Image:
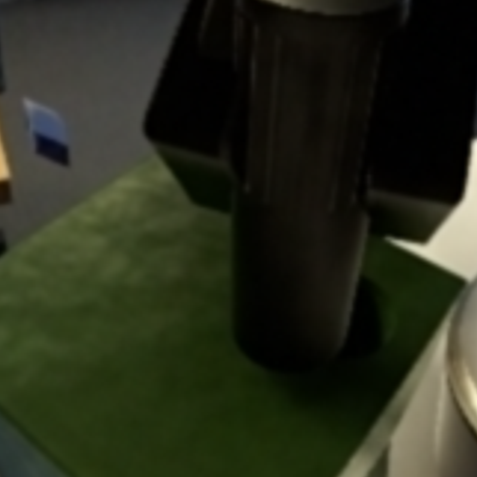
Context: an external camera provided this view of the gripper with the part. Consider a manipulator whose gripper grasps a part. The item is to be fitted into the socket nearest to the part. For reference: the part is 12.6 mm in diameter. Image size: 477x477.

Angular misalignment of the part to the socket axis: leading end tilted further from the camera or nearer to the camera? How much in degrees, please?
1° further
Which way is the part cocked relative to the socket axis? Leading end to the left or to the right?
Right
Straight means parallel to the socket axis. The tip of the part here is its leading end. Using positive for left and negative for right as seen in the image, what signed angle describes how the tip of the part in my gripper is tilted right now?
-3°
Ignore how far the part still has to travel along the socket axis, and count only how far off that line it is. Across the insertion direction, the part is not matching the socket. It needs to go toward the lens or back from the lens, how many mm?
Back from the lens, 6.3 mm.
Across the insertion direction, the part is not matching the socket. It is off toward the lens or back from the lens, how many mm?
Toward the lens, 6.3 mm.
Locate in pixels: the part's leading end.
(288, 327)
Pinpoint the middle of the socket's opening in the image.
(339, 312)
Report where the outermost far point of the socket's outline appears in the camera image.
(348, 271)
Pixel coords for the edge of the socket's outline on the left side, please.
(284, 298)
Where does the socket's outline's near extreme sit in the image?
(330, 357)
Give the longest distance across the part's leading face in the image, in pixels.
115
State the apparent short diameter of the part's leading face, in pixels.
90
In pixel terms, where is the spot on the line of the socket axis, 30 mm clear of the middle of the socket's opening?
(393, 114)
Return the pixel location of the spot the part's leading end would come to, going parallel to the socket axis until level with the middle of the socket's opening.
(285, 343)
